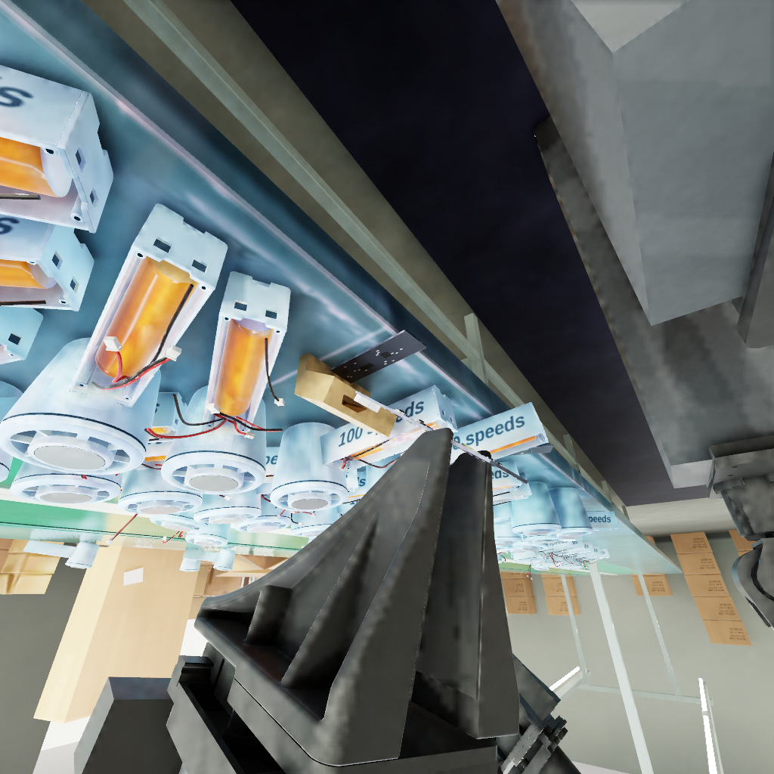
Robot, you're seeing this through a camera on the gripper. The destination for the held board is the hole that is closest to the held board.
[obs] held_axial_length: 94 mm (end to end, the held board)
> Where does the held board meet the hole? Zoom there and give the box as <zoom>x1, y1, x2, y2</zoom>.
<zoom>280, 310, 460, 490</zoom>
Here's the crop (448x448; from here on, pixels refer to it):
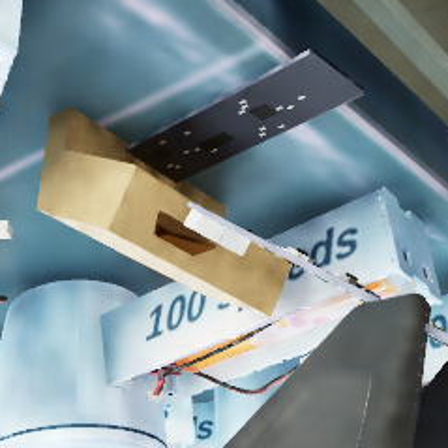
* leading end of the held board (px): [218, 230]
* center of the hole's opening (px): [184, 238]
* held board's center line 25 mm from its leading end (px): [278, 263]
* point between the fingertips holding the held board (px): [442, 331]
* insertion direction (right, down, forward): [-0.73, -0.15, 0.67]
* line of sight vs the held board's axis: 30°
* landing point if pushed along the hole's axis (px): [172, 218]
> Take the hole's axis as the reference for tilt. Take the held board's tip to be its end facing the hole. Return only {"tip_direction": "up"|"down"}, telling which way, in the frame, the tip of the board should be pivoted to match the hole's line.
{"tip_direction": "down"}
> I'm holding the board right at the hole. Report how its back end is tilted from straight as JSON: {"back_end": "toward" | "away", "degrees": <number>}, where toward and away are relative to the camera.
{"back_end": "toward", "degrees": 17}
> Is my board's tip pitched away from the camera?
Yes.
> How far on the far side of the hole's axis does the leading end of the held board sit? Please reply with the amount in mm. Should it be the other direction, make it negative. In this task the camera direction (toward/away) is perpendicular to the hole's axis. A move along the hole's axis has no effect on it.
-5.3
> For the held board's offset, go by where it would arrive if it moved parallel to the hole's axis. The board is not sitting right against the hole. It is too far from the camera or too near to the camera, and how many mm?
Too near to the camera, by 5.3 mm.
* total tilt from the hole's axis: 18°
